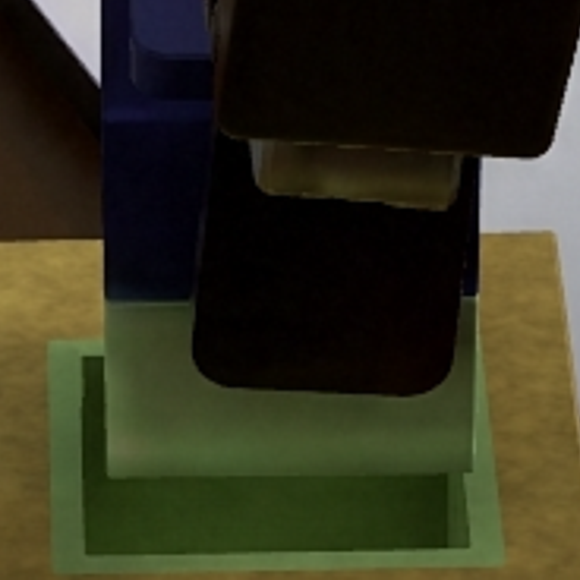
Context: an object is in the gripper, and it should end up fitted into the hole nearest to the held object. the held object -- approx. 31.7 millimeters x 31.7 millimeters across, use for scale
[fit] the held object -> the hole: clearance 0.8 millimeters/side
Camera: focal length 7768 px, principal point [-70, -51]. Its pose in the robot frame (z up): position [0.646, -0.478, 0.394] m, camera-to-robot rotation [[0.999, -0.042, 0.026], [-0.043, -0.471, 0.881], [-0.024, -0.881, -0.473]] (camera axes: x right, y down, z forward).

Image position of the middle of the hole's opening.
[271, 450]
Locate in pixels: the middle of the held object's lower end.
[286, 361]
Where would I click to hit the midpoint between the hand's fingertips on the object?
[315, 241]
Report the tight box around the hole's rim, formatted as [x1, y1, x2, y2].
[79, 348, 471, 556]
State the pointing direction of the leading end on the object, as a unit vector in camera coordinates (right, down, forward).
[0.03, 0.81, 0.59]
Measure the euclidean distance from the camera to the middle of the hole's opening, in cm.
68.5 cm
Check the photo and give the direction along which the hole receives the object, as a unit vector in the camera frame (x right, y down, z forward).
[0.02, 0.88, 0.47]
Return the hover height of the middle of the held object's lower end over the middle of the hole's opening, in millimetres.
7.4
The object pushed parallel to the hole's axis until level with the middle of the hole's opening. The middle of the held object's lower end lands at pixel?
[287, 433]
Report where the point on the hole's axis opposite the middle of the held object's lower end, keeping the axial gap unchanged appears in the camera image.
[270, 377]
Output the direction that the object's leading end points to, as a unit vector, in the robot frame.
[0.01, 0.14, -0.99]
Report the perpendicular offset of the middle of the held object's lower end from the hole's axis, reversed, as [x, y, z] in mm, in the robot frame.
[-1.6, -2.7, 0.0]
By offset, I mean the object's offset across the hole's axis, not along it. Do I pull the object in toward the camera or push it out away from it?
Pull it in toward the camera, 2.8 mm.
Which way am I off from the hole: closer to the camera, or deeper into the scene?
Deeper into the scene.
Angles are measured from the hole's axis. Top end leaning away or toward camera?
toward
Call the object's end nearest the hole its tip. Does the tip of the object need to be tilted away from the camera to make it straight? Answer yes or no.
no
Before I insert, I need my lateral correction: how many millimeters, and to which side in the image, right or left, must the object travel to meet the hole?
1.4 mm, left
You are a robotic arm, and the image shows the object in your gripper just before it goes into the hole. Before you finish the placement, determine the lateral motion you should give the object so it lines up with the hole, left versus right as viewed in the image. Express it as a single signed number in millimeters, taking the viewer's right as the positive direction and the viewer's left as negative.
-1.4 mm
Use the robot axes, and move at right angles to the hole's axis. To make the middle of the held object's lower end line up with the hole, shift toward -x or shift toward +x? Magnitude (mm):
1.6 mm -x
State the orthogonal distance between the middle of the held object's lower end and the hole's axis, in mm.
3.1
